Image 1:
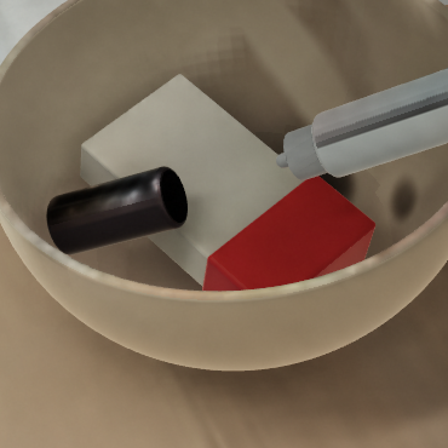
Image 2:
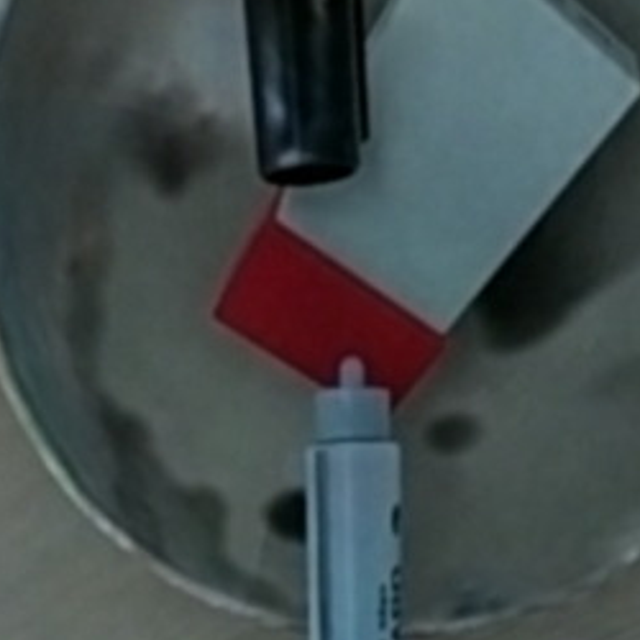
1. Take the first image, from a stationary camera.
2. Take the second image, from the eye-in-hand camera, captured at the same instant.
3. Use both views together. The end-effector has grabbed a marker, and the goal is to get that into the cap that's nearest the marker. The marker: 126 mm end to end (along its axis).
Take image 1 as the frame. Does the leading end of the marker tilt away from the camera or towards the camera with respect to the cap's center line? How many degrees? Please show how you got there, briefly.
If it were straight, the marker would be seen about 69° from end-on
It's seen about 63° from end-on
Its back end leans 69 - 63 = 6° towards the camera, so its leading end points away from the camera
Final answer: away, 6°
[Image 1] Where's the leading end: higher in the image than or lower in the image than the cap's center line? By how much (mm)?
higher, 1.4 mm
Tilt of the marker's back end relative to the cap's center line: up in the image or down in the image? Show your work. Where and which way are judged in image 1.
Leading end at [277, 162]
30 mm back along its center line: [396, 122]
If it were straight, that would be at [403, 128]
The difference has a component of 7.7 px up in the image
At about 4.62 px/mm, that's 7.7 / 4.62 = 1.7 mm
Its back end leans asin(1.7 / 30) = 3° that way, so its leading end points down in the image
Final answer: up
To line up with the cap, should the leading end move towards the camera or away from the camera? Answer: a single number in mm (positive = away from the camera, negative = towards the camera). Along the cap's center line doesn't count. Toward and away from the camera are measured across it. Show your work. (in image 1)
Image 1: leading end at [277, 162], cap at [174, 196]
Image 2: leading end at [351, 357], cap at [310, 175]
Let g be the gap along the axis, d the offset away from image 1's camera, and s the offset downward in image 1
s ≈ -1.4 mm
In image 1 it looks 24.4 mm out along the axis: 0.91 g + 0.41 d = 24.4
In image 2 it looks 4.3 mm across the axis (right is positive): 0.79 d - 0.62 s = 4.3
Solving: g = 24.9 mm, d = 4.3 mm
Final answer: -4.3
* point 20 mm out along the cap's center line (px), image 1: [252, 175]
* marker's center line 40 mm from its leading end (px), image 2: [355, 614]
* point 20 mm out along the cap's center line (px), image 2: [321, 325]
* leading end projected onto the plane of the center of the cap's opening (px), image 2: [340, 175]
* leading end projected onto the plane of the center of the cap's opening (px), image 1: [180, 188]
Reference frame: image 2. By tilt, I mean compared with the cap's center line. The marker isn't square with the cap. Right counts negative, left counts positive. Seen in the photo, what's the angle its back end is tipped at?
3°
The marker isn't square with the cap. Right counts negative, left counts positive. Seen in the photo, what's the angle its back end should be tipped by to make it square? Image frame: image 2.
-3°
